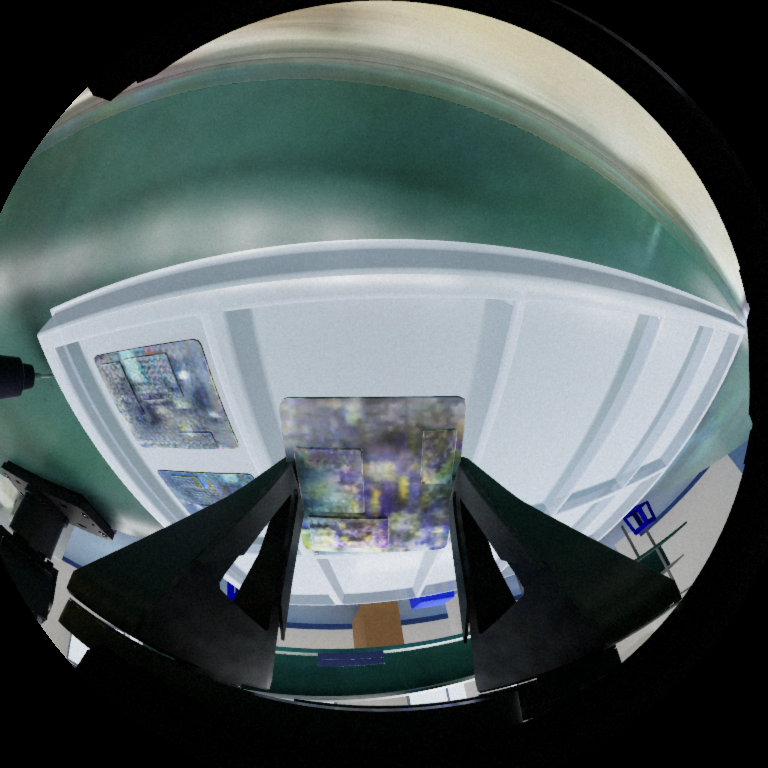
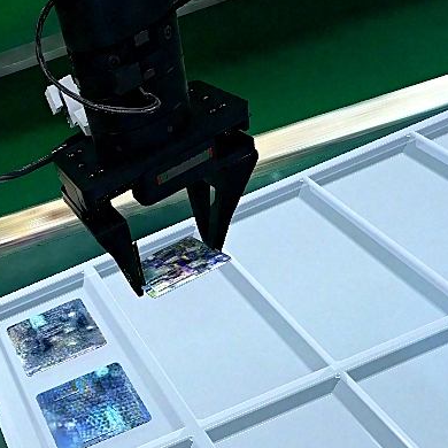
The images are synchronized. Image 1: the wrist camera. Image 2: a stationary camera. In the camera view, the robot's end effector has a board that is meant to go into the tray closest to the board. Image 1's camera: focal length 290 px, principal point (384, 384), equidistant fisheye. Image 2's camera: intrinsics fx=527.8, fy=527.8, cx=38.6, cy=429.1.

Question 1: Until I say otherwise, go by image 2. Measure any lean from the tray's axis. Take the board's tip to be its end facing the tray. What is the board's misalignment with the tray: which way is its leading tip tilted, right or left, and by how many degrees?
Right, 14 degrees
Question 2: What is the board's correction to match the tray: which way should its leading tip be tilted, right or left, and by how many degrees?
Left, 14 degrees
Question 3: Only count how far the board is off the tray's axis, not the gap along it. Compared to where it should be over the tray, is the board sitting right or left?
left
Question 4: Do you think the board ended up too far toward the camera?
No
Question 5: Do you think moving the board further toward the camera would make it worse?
No
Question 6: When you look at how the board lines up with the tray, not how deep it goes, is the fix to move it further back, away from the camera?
No
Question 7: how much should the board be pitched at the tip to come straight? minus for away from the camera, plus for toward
-15°
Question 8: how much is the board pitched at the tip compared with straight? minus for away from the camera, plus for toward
+15°
